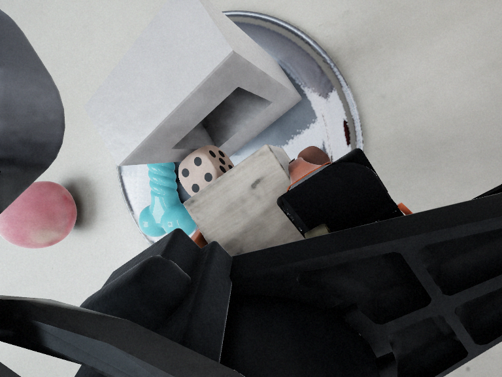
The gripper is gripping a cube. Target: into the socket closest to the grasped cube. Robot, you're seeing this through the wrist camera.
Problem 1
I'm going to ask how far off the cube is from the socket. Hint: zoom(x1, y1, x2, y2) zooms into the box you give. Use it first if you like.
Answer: zoom(70, 10, 340, 280)
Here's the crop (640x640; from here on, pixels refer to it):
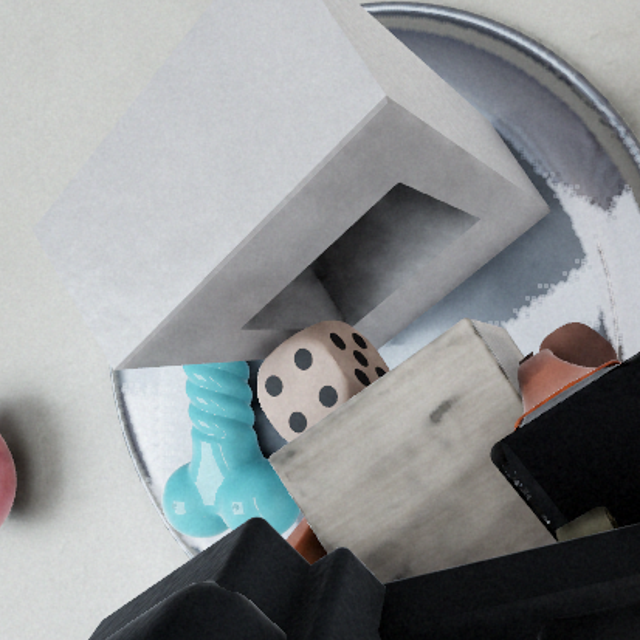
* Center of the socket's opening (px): (369, 269)
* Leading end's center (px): (399, 385)
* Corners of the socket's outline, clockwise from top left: (239, 329), (398, 181), (481, 218), (350, 328)
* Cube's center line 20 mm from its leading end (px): (448, 461)
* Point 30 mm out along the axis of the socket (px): (433, 368)
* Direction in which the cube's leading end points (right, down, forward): [-0.54, -0.84, 0.06]
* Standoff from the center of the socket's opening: 32 mm
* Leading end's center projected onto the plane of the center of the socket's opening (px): (323, 266)
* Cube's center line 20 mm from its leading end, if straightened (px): (448, 461)
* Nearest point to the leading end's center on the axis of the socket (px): (438, 375)
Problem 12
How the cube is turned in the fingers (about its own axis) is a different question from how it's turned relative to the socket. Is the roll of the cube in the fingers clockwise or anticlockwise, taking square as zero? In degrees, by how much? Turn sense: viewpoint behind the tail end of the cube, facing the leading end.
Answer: 2.3 deg clockwise
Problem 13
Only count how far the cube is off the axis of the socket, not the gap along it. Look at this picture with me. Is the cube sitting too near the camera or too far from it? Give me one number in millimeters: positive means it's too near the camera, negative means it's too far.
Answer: +18 mm
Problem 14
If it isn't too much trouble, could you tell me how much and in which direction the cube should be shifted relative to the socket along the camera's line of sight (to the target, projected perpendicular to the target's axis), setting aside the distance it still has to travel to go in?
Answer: 18 mm away from the camera
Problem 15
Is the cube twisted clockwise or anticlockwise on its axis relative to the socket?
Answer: Clockwise
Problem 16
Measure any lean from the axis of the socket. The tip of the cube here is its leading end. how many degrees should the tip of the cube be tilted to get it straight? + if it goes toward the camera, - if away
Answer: -3.1°
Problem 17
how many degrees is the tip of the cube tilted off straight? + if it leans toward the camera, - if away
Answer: +3.1°
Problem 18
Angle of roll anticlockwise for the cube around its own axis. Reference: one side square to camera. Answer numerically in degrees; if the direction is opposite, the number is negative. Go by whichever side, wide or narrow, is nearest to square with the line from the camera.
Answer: 15.5
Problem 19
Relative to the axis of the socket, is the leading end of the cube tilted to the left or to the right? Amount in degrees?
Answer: 0.3 deg left
